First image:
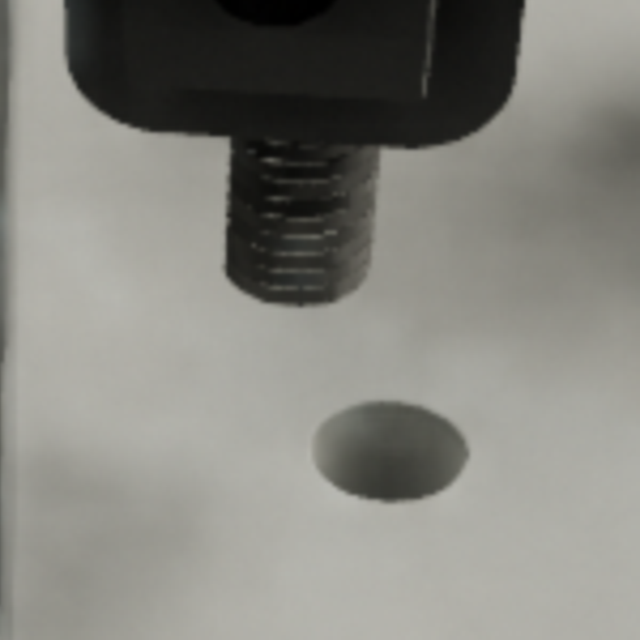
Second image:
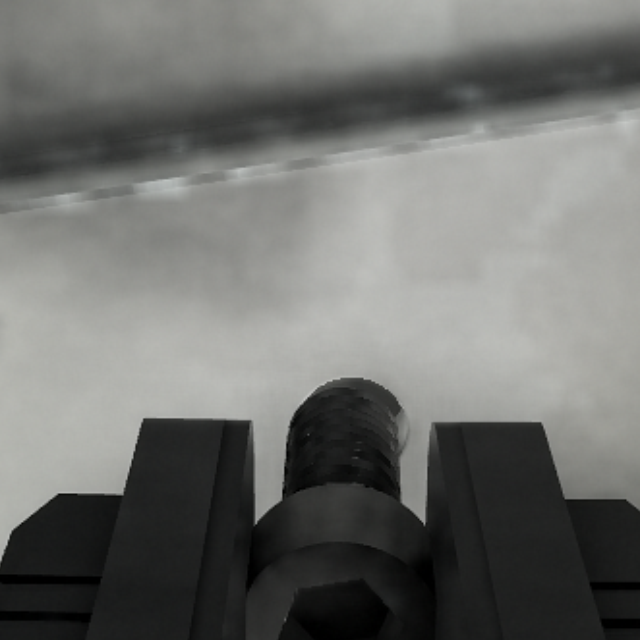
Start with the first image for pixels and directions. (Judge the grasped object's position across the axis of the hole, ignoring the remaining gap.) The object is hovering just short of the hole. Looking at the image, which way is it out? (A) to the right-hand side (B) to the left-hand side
B

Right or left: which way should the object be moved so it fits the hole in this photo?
right

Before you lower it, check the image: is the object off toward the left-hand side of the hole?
Yes
